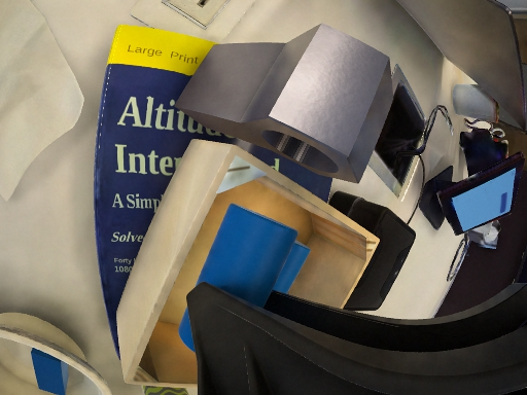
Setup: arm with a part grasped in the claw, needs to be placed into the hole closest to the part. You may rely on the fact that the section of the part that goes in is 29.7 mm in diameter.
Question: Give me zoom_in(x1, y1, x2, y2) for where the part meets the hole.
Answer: zoom_in(170, 80, 430, 340)
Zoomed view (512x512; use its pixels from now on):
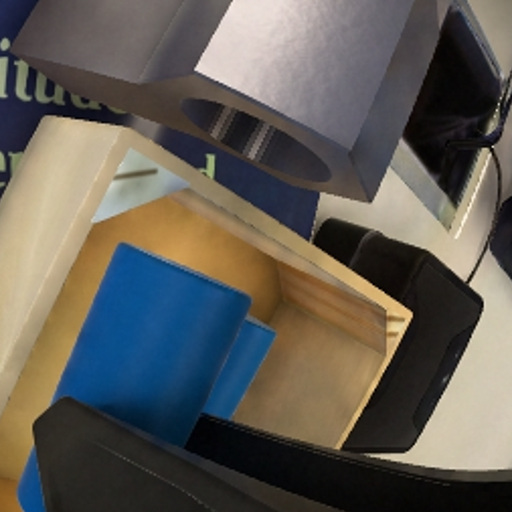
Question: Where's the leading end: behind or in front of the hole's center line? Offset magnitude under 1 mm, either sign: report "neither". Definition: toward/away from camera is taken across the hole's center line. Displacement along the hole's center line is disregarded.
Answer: behind
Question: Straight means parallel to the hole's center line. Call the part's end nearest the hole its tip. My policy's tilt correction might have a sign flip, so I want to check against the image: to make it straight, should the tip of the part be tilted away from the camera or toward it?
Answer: The tip should be tilted toward the camera.
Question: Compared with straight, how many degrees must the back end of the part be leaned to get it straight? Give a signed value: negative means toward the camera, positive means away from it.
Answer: +2.0°
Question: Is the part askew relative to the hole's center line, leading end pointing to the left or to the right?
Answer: left
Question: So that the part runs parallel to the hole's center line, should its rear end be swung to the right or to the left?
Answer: left
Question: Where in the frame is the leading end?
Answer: [186, 268]
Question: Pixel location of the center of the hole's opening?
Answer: [254, 142]
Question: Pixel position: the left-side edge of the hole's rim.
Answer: [178, 104]
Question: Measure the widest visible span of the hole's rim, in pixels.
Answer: 169 px
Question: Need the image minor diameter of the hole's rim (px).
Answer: 39 px
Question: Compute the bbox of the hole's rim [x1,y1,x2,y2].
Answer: [179, 98, 331, 182]
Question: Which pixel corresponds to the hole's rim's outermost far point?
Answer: [246, 156]
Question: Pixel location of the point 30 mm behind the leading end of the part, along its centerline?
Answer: [129, 401]
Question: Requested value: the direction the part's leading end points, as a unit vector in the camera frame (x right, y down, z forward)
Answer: [0.39, -0.92, 0.04]
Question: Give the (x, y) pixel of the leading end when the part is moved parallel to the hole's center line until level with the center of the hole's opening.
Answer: [250, 143]
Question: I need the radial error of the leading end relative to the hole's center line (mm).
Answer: 2.4 mm
